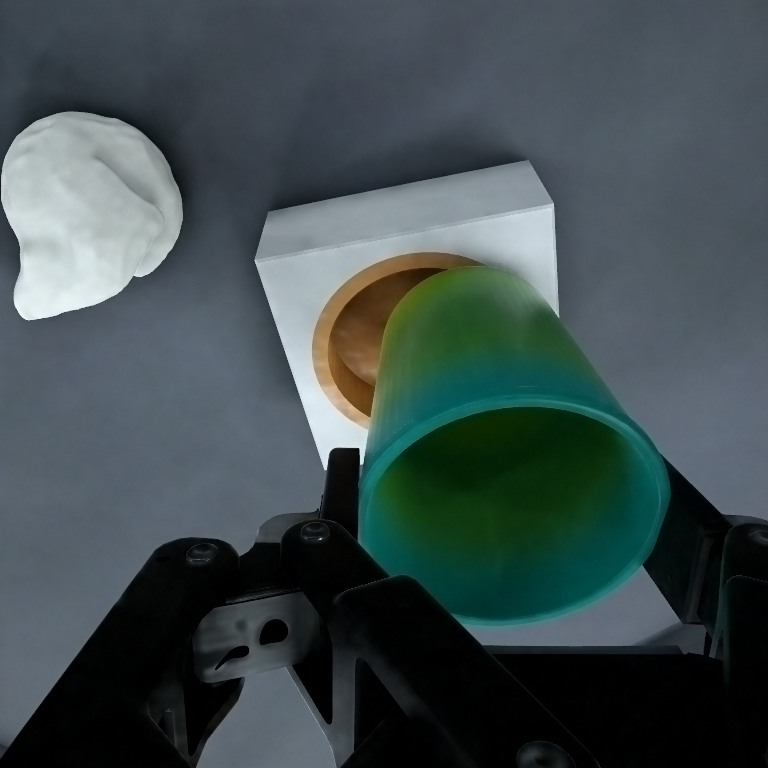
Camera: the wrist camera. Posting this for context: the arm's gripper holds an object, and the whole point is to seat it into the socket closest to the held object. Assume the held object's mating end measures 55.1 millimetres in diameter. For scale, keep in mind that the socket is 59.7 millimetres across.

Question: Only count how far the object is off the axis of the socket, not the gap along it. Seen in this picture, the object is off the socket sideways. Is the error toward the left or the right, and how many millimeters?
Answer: Toward the right, 13.9 mm

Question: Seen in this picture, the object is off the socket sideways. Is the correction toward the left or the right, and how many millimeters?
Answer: Toward the left, 13.9 mm

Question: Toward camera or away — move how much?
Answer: 3.4 mm away from the camera.

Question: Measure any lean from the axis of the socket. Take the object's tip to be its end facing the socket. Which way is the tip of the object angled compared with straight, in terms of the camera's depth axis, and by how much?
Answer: Away from the camera, 2.8°

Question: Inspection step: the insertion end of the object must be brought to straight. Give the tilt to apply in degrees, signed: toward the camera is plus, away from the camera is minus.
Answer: 2.8°
